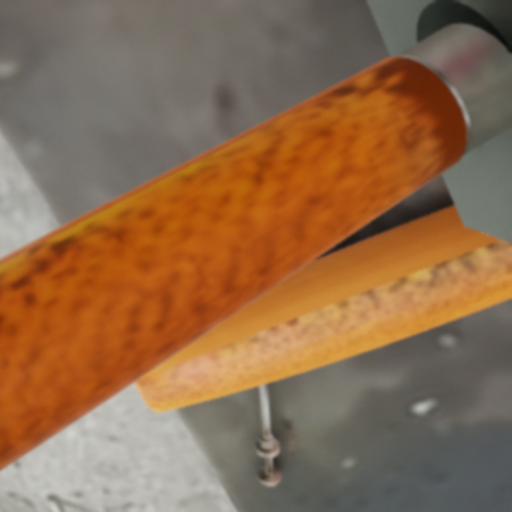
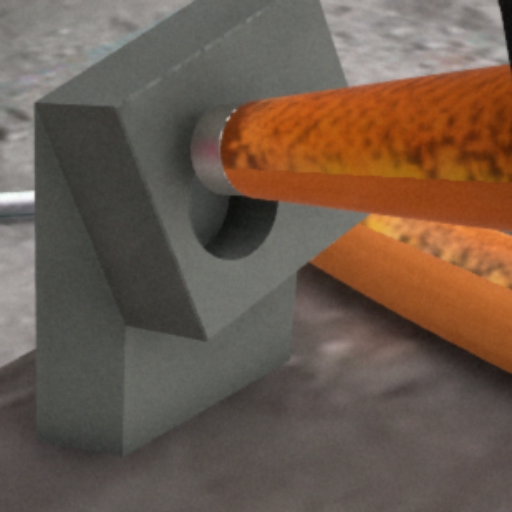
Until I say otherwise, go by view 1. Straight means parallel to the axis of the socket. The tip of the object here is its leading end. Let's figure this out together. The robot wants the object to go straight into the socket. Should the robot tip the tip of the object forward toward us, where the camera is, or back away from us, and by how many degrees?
Forward toward us, 4.7 degrees.

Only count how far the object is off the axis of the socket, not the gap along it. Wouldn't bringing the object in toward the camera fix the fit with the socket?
No

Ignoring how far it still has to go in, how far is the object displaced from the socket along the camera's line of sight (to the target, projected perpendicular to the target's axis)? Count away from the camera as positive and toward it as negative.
-13.2 mm
